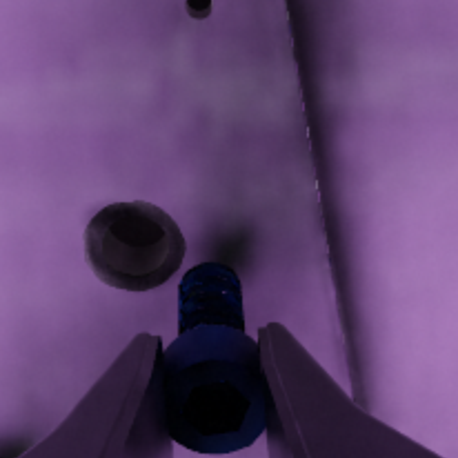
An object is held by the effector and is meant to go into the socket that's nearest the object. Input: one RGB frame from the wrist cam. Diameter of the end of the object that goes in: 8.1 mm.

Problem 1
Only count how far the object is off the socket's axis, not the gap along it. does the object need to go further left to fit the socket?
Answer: yes

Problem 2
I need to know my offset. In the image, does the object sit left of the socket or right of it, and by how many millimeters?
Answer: Right of it, 9.9 mm

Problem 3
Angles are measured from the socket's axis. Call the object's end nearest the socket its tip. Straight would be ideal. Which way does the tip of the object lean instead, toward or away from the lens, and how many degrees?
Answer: Toward the lens, 2°

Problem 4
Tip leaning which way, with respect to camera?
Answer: Toward the camera.

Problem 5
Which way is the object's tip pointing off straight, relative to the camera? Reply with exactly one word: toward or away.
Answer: toward

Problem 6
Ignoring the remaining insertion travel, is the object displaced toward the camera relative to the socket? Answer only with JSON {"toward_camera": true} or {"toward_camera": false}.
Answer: {"toward_camera": false}

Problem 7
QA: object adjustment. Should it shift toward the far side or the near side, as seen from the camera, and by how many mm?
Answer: Near side, 3.8 mm

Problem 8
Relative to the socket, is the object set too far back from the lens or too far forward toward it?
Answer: Too far back from the lens, 3.8 mm.
